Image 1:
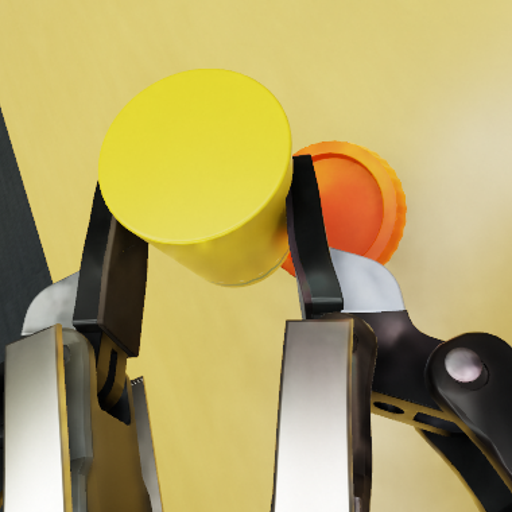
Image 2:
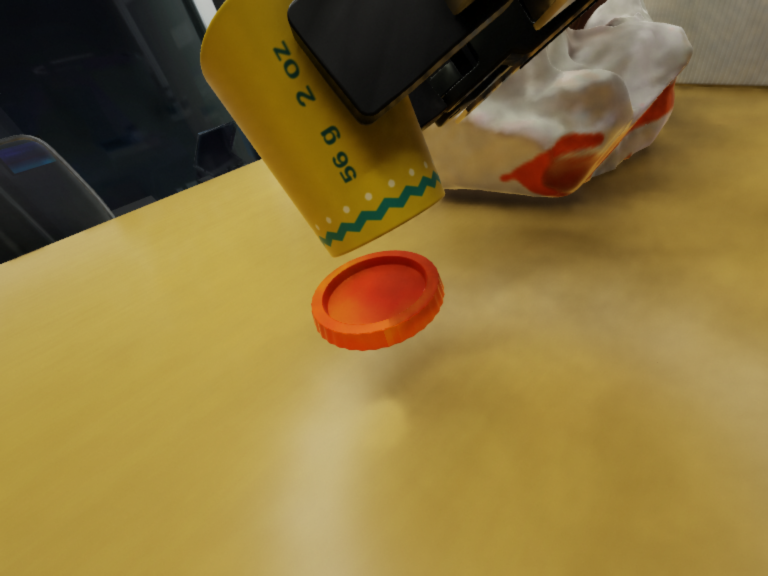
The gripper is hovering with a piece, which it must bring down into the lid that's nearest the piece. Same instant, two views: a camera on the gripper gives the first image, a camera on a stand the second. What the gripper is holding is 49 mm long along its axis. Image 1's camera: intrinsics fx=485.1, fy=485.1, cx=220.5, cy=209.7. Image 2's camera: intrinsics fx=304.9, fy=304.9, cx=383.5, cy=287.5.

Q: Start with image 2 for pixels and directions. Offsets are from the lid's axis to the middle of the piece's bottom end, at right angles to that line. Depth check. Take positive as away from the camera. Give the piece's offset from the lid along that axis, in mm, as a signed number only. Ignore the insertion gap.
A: -15
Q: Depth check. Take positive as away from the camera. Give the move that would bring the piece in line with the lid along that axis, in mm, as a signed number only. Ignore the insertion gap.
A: +15
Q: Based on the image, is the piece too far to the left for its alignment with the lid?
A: No
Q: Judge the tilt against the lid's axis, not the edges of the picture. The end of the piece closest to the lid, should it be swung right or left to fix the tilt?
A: It should be swung left.
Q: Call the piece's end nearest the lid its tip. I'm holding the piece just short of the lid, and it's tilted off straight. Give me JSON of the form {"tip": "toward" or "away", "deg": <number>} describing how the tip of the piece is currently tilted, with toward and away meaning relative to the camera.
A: {"tip": "toward", "deg": 21}
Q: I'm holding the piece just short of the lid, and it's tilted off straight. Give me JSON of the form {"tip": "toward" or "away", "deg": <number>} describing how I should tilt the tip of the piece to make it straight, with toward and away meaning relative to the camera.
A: {"tip": "away", "deg": 21}
